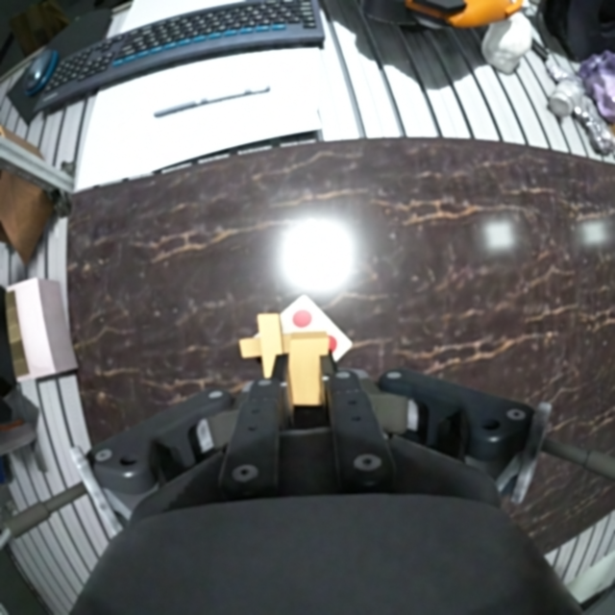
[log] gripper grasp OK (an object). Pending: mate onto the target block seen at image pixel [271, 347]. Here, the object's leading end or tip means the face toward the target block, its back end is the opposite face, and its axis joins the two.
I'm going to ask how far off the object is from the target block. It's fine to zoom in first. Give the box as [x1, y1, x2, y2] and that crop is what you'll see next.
[210, 290, 390, 470]
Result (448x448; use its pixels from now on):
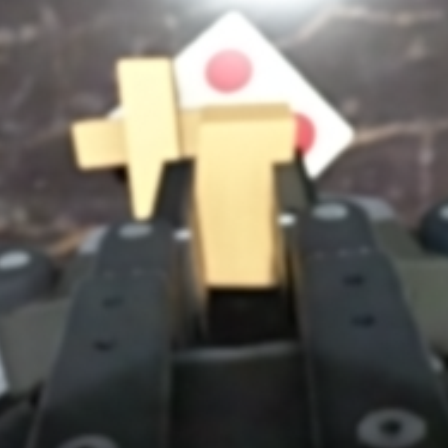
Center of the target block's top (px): (152, 141)
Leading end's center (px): (241, 178)
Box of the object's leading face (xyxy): [195, 98, 289, 252]
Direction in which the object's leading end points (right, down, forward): [0.00, -0.22, 0.98]
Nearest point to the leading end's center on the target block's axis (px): (134, 157)
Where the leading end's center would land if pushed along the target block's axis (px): (242, 159)
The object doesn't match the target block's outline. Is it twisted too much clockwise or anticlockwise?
clockwise
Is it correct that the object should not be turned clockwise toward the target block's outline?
Yes
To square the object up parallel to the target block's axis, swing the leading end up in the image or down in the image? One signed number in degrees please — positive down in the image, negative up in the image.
14
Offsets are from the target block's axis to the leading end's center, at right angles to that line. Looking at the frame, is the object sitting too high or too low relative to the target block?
Too low
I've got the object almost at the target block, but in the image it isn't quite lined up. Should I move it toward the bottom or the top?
top
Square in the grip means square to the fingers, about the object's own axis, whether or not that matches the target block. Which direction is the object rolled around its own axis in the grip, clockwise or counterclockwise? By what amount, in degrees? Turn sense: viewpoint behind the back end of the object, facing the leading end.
Clockwise, 10°
